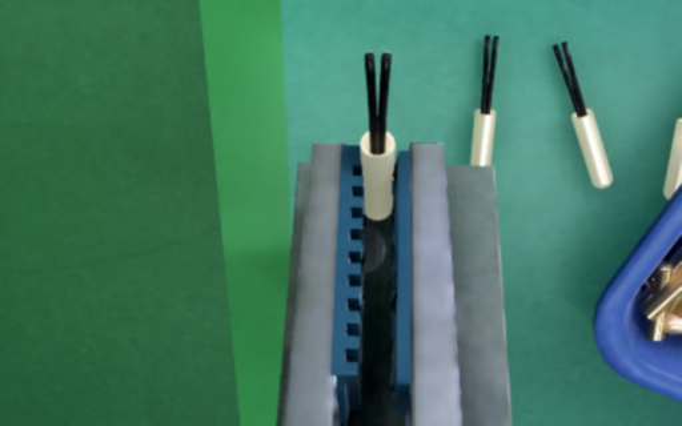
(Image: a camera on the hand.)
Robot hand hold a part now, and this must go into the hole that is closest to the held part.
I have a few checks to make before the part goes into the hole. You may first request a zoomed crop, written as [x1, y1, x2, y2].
[240, 90, 460, 310]
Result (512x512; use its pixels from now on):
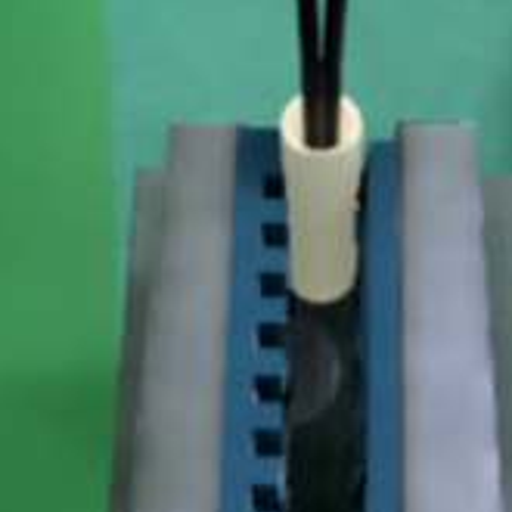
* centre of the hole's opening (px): x=277, y=369
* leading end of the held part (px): x=320, y=279
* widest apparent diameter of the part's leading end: 68 px
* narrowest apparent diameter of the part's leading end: 59 px
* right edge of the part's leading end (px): x=355, y=279
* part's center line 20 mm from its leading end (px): x=321, y=144
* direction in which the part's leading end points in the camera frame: [0.04, 0.49, 0.87]
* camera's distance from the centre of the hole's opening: 15.0 cm
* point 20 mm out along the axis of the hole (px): x=274, y=259
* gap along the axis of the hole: 12.7 mm
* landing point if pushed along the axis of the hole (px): x=319, y=347
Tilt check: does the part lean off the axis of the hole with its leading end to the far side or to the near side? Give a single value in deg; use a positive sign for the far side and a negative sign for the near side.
-1
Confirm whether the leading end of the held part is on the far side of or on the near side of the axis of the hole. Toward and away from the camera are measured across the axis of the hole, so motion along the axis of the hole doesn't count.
far side
